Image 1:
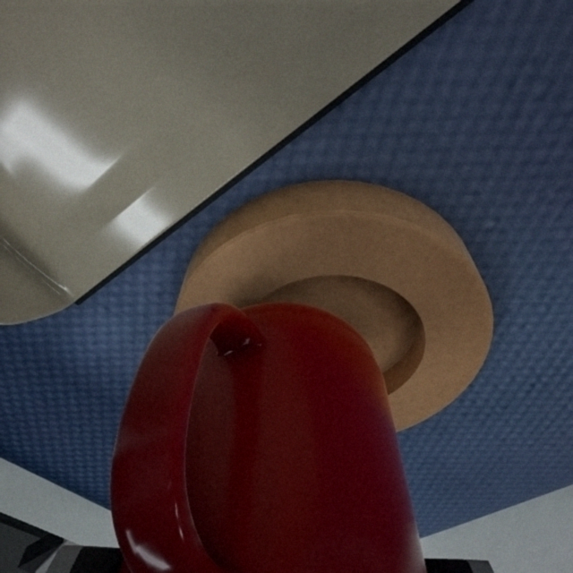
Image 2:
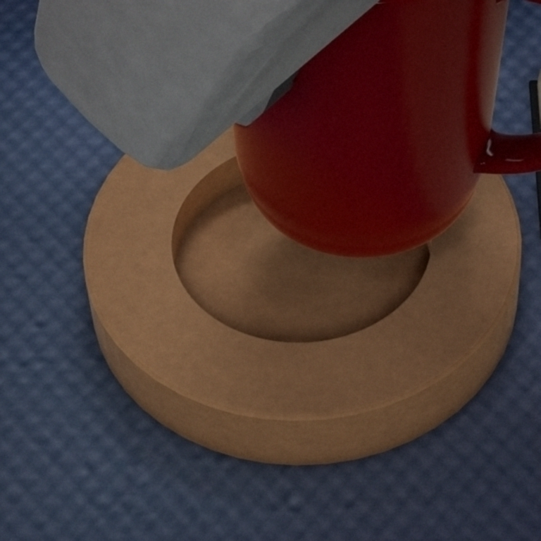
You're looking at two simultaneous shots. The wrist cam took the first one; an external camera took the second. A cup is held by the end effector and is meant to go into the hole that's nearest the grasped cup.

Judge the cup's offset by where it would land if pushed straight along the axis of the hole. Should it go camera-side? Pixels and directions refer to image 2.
Yes.

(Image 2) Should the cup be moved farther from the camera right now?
No

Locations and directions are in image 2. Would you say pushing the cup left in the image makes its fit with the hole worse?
No

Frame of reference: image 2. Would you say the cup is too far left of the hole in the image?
No

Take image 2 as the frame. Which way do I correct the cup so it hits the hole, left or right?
left
